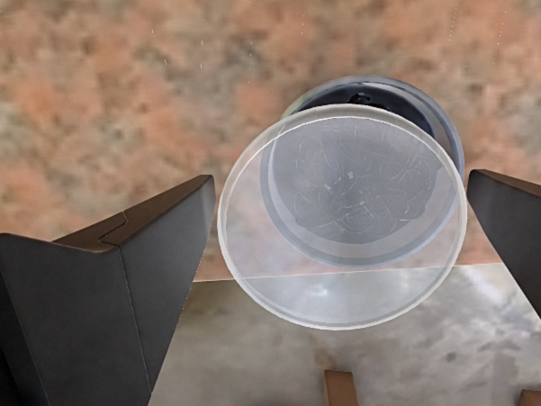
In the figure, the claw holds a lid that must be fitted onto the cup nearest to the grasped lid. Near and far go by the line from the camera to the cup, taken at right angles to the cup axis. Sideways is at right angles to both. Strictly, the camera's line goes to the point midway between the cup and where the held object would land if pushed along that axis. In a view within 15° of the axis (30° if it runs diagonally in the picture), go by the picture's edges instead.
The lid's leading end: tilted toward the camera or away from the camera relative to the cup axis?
Toward

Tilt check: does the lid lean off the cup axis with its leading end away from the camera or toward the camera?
Toward

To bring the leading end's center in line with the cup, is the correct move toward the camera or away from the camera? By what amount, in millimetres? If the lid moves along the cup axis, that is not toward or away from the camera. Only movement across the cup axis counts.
Toward, 5 mm

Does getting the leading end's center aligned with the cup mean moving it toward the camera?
Yes

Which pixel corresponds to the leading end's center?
(340, 221)

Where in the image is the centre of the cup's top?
(362, 179)

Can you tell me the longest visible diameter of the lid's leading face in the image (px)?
241 px

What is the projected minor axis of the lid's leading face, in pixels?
212 px

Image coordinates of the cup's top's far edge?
(394, 264)

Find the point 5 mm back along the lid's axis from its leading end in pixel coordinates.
(342, 229)

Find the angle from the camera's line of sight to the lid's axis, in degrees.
31°

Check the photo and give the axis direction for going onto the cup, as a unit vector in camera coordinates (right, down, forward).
[-0.01, -0.23, 0.97]

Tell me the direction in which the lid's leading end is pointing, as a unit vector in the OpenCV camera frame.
[-0.01, -0.29, 0.96]

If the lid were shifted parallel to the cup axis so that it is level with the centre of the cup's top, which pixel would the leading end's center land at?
(334, 201)

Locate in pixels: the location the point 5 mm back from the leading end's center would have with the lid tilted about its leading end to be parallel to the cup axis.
(342, 228)

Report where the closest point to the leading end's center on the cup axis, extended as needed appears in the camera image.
(371, 196)
